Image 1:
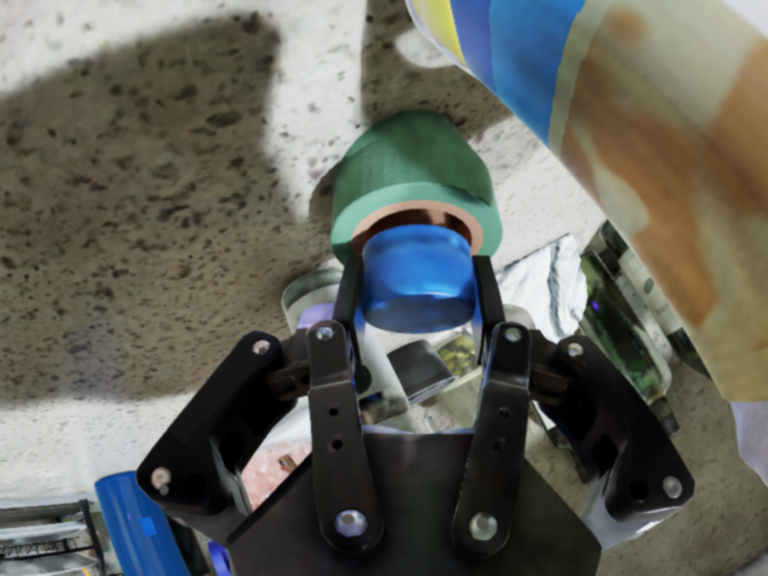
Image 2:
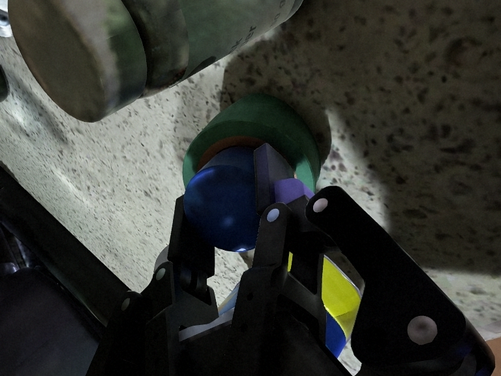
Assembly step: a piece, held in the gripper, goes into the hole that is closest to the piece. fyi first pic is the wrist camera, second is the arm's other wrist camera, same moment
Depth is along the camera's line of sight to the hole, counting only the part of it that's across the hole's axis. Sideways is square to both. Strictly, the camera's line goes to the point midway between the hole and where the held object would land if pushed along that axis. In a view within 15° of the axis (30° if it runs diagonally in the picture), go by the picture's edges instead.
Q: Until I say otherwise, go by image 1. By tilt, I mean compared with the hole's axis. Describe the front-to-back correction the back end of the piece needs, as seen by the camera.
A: Leaning toward the camera
